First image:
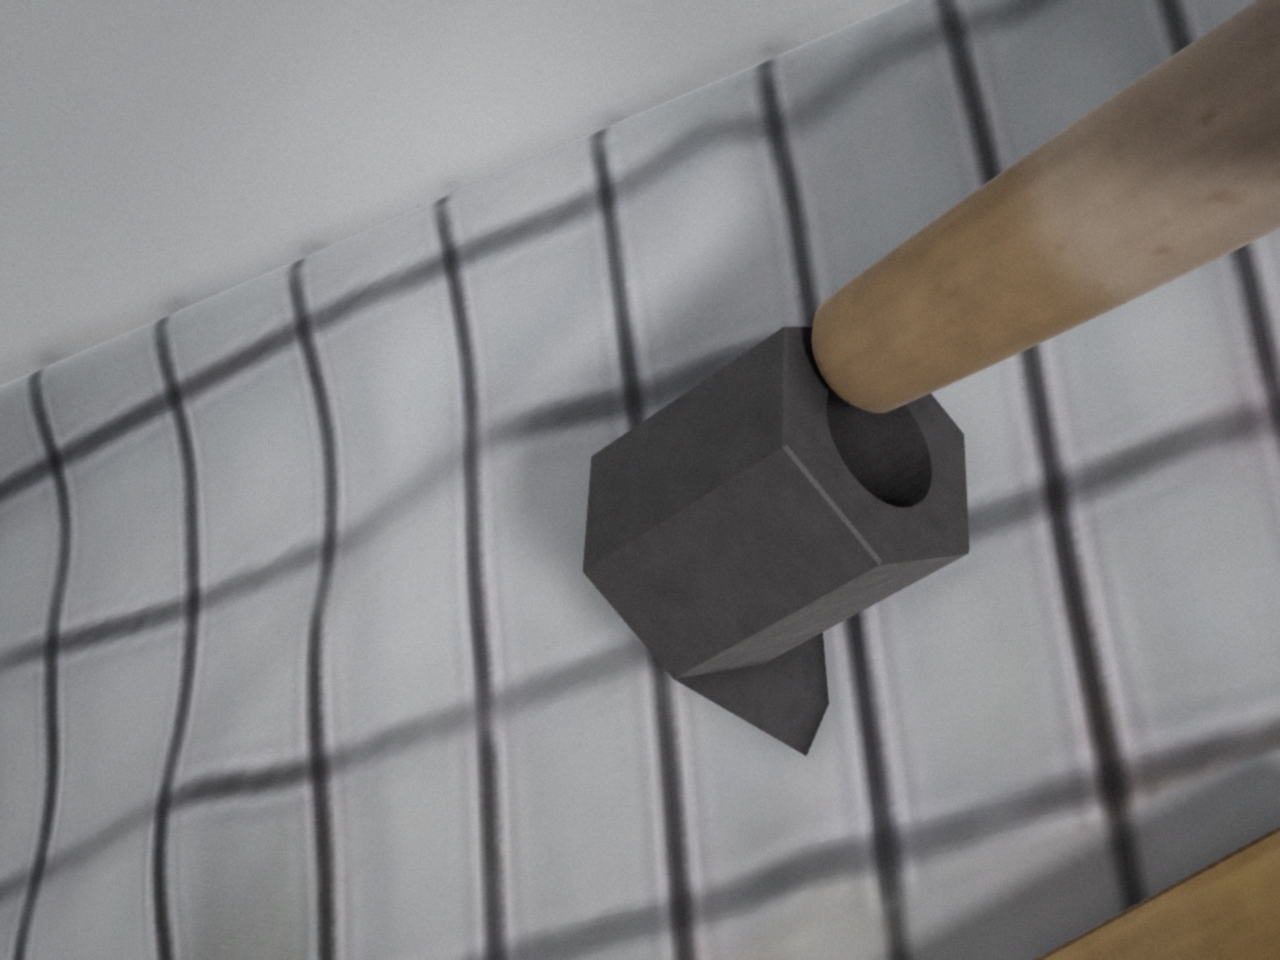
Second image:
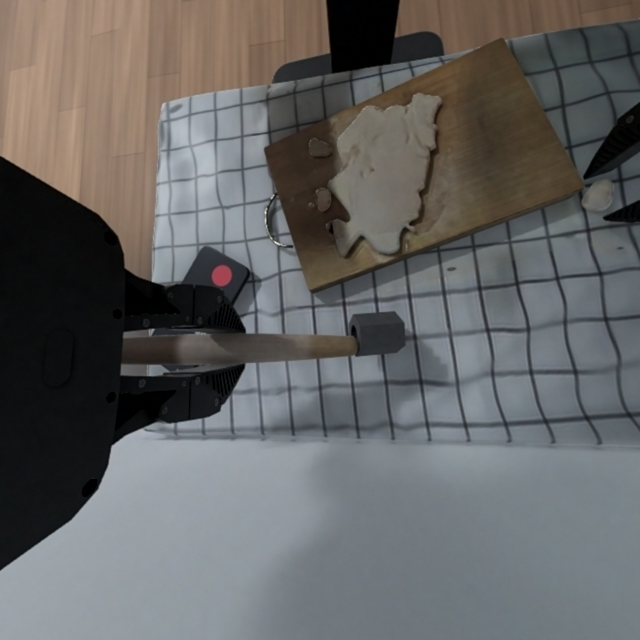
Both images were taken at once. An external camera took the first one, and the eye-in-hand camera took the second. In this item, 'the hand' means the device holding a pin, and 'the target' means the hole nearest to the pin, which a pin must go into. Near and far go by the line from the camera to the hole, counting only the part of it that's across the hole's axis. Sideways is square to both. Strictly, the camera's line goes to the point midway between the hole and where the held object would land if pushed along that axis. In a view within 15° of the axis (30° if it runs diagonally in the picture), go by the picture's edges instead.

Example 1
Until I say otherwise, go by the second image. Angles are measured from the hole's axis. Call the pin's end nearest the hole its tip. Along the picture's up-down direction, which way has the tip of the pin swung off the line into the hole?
Downward
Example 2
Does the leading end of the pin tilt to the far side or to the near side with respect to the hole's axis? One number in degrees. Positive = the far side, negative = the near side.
1
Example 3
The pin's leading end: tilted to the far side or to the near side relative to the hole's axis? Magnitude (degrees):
Far side, 1 deg
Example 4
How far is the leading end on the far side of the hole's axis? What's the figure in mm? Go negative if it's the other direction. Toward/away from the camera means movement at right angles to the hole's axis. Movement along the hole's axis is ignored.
-6.6
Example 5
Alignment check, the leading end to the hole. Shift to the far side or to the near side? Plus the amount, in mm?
Far side, 6.6 mm
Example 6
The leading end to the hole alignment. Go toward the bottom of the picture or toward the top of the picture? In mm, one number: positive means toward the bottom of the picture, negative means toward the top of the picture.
-9.9
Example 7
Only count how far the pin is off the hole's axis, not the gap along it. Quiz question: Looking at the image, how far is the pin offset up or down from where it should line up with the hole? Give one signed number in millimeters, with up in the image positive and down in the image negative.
-9.9 mm
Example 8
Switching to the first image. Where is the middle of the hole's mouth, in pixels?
(879, 439)
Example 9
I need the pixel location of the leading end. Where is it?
(845, 362)
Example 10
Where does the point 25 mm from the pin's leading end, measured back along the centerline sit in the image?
(975, 286)
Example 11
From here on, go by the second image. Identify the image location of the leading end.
(355, 345)
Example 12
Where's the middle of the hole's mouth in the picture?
(354, 335)
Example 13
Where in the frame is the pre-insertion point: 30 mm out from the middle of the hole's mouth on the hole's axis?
(323, 338)
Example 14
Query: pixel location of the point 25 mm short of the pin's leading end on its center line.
(329, 346)
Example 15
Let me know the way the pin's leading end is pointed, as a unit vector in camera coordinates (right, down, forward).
[0.99, 0.00, 0.15]
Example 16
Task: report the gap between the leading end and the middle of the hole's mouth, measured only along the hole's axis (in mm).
1.3 mm
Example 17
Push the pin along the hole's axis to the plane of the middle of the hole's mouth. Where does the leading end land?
(357, 345)
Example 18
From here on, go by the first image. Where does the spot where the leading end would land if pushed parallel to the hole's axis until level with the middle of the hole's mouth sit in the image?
(838, 366)
